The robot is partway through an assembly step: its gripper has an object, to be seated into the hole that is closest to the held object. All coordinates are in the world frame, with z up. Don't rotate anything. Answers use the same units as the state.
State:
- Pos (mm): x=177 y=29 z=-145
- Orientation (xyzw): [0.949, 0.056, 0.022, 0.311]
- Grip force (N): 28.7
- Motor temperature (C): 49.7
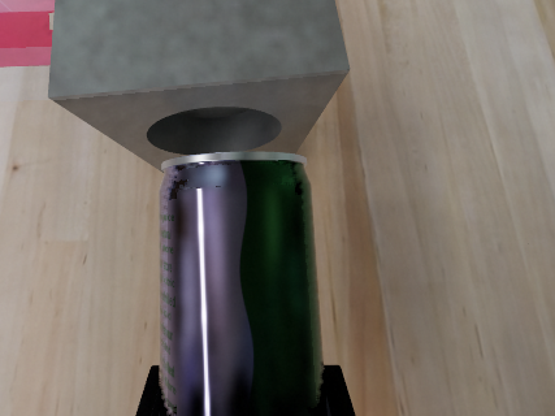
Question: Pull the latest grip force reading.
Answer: 28.7 N
